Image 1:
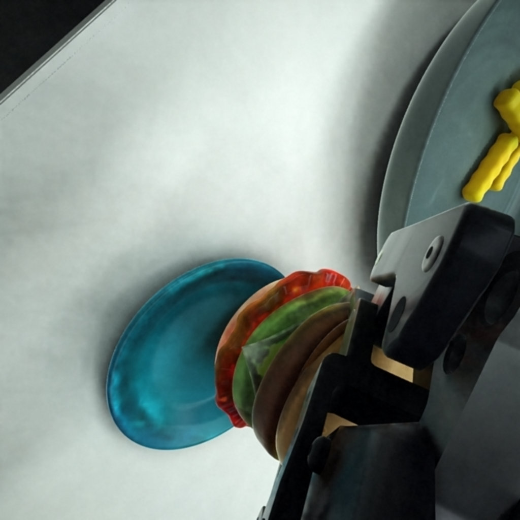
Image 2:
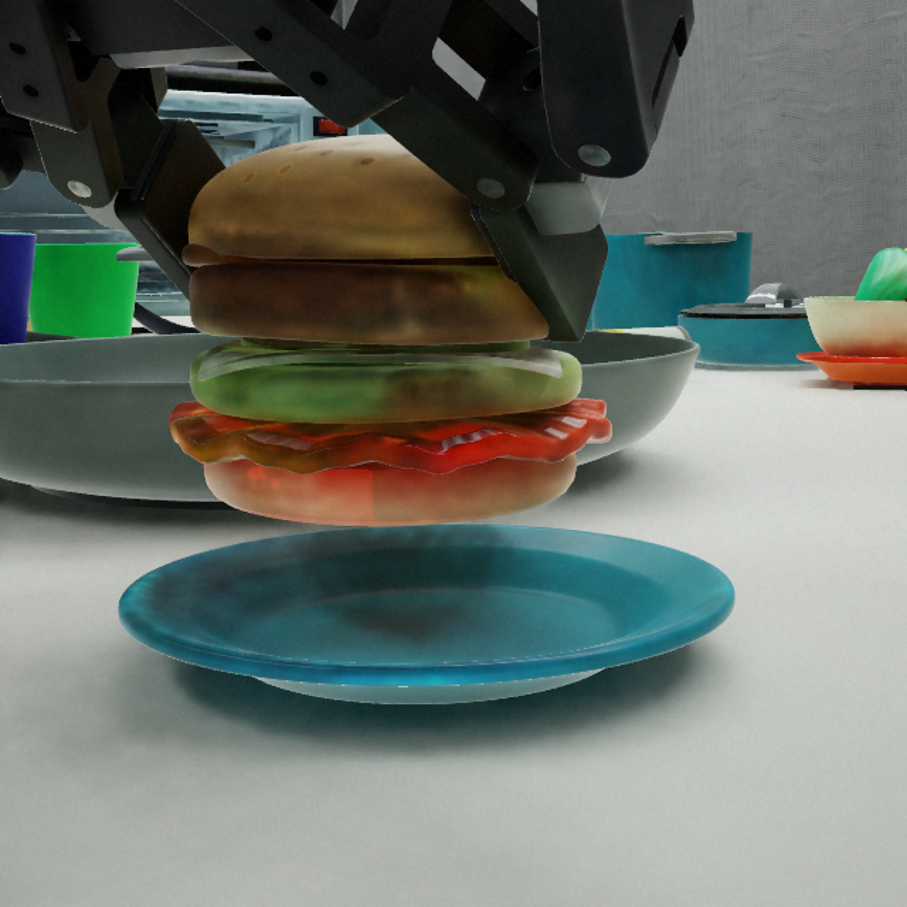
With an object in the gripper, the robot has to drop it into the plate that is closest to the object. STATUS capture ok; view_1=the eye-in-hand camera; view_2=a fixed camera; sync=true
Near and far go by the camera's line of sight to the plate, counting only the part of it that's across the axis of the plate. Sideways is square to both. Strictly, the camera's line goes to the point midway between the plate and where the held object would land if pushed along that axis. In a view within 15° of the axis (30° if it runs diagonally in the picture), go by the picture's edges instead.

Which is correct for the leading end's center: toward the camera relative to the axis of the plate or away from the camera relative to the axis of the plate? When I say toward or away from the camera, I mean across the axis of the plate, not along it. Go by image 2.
Away
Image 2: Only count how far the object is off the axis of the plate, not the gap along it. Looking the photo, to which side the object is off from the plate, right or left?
Left
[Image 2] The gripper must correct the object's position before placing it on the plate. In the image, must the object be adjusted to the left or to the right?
To the right
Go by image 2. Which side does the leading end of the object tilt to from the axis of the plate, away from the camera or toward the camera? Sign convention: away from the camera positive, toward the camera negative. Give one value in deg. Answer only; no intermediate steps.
0
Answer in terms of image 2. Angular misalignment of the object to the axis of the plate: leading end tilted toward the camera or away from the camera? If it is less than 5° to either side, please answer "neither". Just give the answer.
neither
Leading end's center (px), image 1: [272, 337]
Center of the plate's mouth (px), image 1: [219, 359]
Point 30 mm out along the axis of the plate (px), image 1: [256, 400]
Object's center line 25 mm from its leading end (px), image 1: [308, 368]
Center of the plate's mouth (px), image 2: [427, 579]
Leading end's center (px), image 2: [388, 496]
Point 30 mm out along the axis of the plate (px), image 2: [423, 399]
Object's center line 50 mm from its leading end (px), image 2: [388, 216]
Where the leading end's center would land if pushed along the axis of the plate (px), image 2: [389, 550]
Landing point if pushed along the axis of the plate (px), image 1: [260, 326]
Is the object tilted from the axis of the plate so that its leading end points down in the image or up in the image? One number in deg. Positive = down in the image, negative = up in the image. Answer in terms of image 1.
-1
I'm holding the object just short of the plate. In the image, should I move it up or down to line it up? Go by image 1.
down
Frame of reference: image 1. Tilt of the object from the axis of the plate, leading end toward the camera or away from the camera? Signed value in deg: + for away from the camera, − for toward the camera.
-1
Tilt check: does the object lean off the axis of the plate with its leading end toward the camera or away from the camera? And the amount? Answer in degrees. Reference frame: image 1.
Toward, 1°
